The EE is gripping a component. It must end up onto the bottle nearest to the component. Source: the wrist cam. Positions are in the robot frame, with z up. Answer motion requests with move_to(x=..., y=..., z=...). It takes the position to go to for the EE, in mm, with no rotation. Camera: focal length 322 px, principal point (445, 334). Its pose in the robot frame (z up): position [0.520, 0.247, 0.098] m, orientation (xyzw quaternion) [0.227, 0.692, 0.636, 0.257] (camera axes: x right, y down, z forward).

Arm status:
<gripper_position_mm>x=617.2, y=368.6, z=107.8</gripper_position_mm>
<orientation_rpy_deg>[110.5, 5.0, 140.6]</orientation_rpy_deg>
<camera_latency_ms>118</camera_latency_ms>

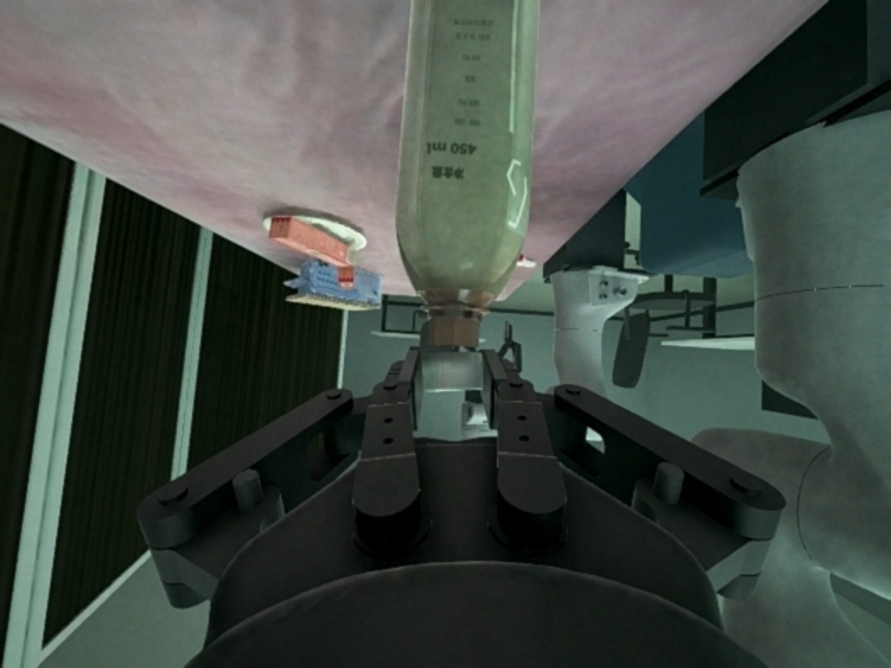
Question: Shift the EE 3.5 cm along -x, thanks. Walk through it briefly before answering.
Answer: Now at x=617.2, y=368.6, z=107.8
Move by x=-35.0, y=0.0, z=0.0
x: 617.2 - 35.0 = 582.2
y: 368.6 + 0.0 = 368.6
z: 107.8 + 0.0 = 107.8
Final answer: move_to(x=582.2, y=368.6, z=107.8)
